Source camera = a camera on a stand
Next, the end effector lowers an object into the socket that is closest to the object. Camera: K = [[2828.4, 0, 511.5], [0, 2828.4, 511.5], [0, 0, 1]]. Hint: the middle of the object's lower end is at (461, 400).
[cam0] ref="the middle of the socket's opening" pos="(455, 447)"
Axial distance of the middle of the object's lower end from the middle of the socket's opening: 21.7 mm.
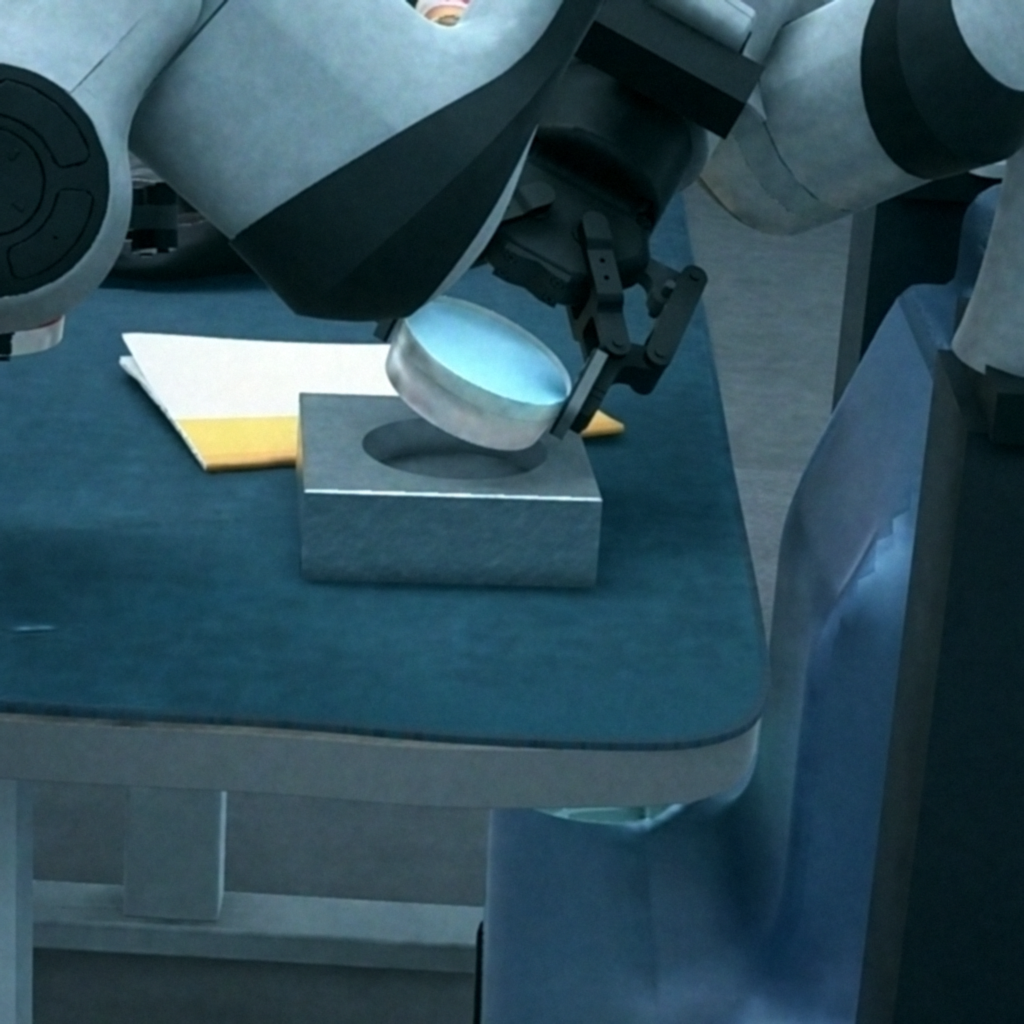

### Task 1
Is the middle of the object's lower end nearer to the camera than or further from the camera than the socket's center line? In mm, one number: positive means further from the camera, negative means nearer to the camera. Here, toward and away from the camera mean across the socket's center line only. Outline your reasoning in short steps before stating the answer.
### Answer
Bottom at (461, 400), socket at (455, 447)
Gap along the axis ≈ 21.7 mm
Pushed straight in, it lands at (458, 448)
Its miss has a component of 0.4 px nearer to the camera
Scale that way ≈ 0.77 px/mm
Offset = 0.4 / 0.77 = 0.5 mm
Answer: -0.5
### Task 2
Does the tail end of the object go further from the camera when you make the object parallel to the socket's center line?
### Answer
yes
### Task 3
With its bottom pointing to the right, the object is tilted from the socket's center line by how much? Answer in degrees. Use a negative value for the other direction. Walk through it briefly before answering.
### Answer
Bottom at (461, 400)
20 mm back along its center line: (481, 361)
If it were straight, that would be at (464, 355)
The difference has a component of 18.2 px to the right
At about 2.37 px/mm, that's 18.2 / 2.37 = 7.7 mm
Its tail end leans asin(7.7 / 20) = 23° that way, so its bottom points to the left
Answer: -23
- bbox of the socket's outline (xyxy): [361, 417, 548, 479]
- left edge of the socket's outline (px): (361, 441)
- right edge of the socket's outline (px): (548, 453)
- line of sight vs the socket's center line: 71°
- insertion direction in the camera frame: [-0.06, 0.94, 0.35]
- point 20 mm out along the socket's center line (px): (457, 403)
